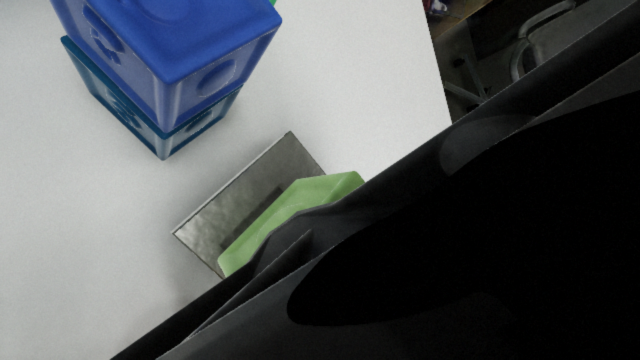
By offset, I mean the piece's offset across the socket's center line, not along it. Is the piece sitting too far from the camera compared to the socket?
No
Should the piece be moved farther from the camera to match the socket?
Yes
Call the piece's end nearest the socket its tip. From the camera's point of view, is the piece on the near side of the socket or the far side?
The near side.
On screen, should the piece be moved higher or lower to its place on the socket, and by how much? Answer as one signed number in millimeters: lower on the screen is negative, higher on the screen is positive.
+4.9 mm
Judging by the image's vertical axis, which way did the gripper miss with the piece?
Down
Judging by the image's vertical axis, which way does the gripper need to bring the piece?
Up
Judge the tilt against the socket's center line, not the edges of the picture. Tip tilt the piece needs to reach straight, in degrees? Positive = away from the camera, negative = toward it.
-3°
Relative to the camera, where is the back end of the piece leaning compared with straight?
Toward the camera
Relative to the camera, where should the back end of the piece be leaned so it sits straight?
Away from the camera
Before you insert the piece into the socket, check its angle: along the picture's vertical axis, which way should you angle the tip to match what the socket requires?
Down
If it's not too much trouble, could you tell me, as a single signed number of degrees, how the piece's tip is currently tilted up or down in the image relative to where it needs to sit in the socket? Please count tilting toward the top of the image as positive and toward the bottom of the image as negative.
+6°
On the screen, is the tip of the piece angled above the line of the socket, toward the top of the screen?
Yes
